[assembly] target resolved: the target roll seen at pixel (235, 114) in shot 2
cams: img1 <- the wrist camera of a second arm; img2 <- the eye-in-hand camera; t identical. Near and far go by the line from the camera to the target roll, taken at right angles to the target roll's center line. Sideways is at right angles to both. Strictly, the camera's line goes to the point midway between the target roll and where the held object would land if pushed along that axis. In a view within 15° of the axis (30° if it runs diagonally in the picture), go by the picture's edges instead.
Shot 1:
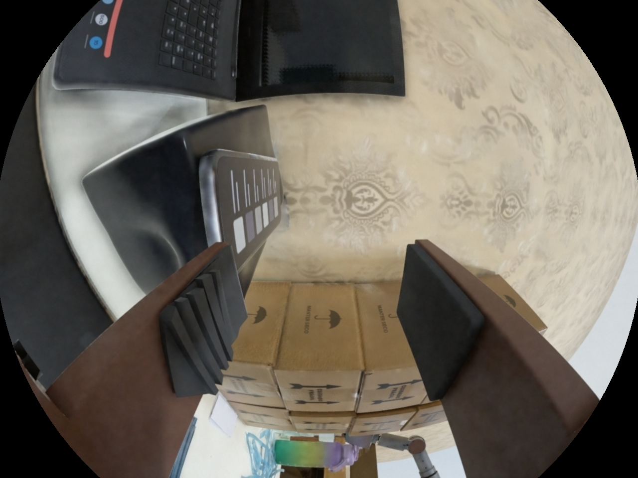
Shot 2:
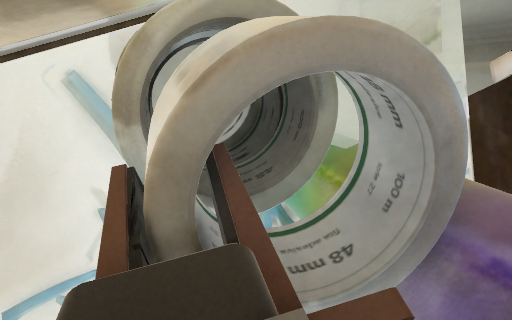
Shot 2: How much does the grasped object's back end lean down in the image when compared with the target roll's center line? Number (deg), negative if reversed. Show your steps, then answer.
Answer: Leading end at [276, 149]
30 mm back along its center line: [303, 179]
If it were straight, that would be at [304, 170]
The difference has a component of 8.8 px down in the image
At about 2.76 px/mm, that's 8.8 / 2.76 = 3.2 mm
Its back end leans asin(3.2 / 30) = 6° that way, so its leading end points up in the image
Answer: 6
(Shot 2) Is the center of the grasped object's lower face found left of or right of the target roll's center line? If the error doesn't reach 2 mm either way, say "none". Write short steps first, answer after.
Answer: Leading end at [276, 149], target roll at [235, 114]
Gap along the axis ≈ 22.7 mm
Pushed straight on, it lands at [262, 138]
Its miss has a component of 26.8 px right
Scale that way ≈ 2.05 px/mm
Offset = 26.8 / 2.05 = 13.1 mm
Answer: Right
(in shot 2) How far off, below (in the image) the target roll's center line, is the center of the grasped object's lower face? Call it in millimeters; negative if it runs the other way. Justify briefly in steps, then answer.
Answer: Leading end at [276, 149], target roll at [235, 114]
Gap along the axis ≈ 22.7 mm
Pushed straight on, it lands at [262, 138]
Its miss has a component of 25.2 px down in the image
Scale that way ≈ 2.08 px/mm
Offset = 25.2 / 2.08 = 12.1 mm
Answer: 12.1
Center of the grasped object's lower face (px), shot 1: [321, 427]
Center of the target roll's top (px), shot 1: [314, 422]
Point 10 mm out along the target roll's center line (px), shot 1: [317, 422]
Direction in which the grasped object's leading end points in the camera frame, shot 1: [-0.99, 0.00, 0.16]
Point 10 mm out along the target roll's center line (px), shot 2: [239, 117]
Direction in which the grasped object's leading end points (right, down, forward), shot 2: [-0.25, -0.37, 0.89]
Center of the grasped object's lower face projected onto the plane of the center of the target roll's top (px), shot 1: [314, 427]
